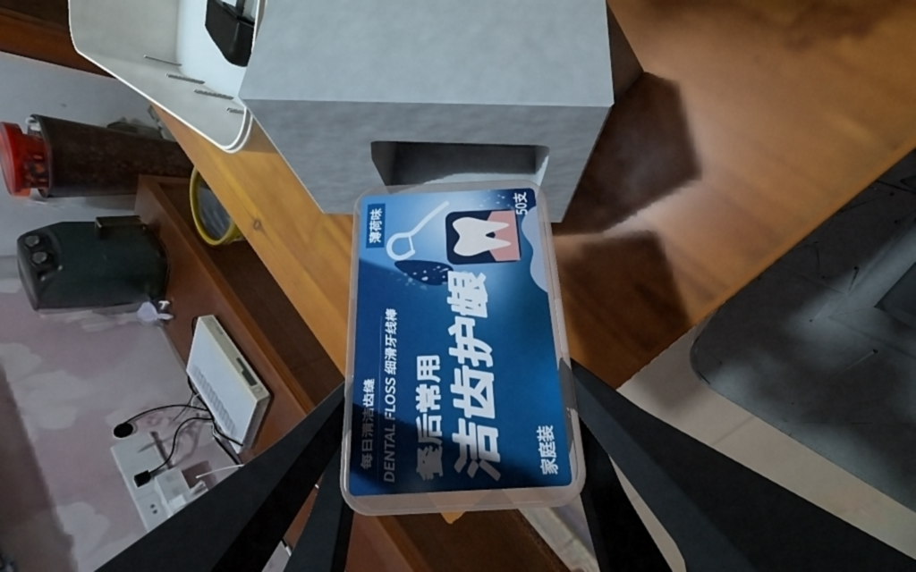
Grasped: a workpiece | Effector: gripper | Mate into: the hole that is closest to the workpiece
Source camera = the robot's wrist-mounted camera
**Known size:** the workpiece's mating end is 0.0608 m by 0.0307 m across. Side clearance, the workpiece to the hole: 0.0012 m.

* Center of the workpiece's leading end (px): [449, 204]
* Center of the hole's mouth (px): [458, 172]
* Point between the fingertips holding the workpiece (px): [460, 381]
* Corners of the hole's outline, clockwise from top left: [365, 140], [552, 145], [537, 199], [386, 194]
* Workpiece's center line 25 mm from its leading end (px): [453, 272]
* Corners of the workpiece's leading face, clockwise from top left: [364, 183], [531, 173], [519, 221], [384, 229]
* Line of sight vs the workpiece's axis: 58 degrees
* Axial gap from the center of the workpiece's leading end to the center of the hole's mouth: 18.2 mm
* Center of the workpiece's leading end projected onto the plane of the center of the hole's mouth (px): [453, 160]

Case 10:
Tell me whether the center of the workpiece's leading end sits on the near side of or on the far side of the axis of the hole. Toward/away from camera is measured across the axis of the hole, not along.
Near side

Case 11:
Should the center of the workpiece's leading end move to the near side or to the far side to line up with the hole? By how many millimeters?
7.2 mm to the far side

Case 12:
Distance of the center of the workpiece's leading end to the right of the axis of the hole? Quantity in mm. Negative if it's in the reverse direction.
-2.3

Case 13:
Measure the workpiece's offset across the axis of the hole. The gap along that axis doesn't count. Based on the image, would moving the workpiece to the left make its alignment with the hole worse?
Yes

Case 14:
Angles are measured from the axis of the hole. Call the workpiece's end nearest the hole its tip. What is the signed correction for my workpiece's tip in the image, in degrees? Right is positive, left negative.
7°
